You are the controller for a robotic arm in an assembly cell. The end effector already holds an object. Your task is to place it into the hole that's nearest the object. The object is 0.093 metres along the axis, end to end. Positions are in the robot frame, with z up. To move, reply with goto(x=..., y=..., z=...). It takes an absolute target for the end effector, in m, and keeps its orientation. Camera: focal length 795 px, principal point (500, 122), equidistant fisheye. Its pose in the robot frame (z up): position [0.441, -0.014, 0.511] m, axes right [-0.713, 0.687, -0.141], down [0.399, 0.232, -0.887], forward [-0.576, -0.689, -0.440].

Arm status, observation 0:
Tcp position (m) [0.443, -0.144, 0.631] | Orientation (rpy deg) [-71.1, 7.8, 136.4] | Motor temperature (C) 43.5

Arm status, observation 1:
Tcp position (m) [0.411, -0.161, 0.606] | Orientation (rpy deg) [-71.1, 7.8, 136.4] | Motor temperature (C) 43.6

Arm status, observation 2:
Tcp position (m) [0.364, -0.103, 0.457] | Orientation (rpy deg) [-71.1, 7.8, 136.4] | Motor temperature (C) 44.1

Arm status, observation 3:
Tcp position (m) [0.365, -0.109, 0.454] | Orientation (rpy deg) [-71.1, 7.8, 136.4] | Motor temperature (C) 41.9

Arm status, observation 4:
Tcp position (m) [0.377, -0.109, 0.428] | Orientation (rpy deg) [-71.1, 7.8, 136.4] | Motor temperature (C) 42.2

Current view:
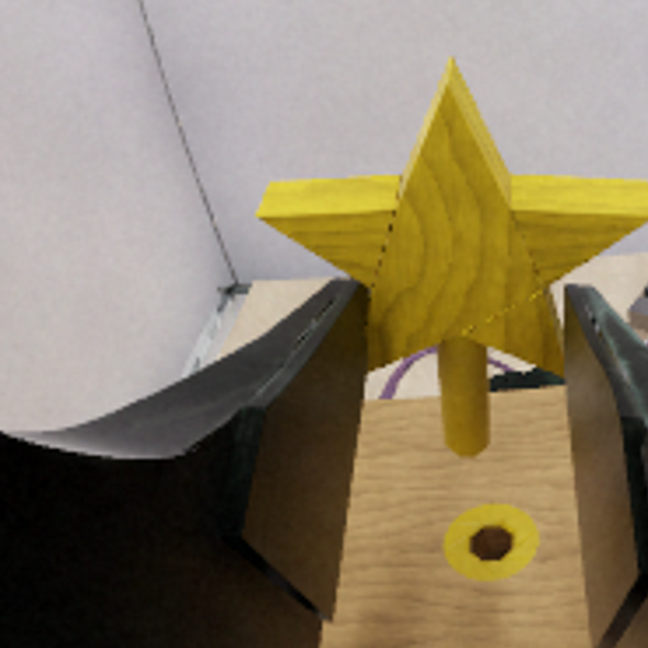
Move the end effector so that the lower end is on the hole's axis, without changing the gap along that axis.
goto(x=0.380, y=-0.106, z=0.428)
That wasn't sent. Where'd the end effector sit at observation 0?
[0.443, -0.144, 0.631]
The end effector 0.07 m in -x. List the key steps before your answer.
Now at [0.377, -0.109, 0.428]
Move by [-0.070, 0.000, 0.000]
x: 0.377 - 0.070 = 0.307
y: -0.109 + 0.000 = -0.109
z: 0.428 + 0.000 = 0.428
Answer: goto(x=0.307, y=-0.109, z=0.428)
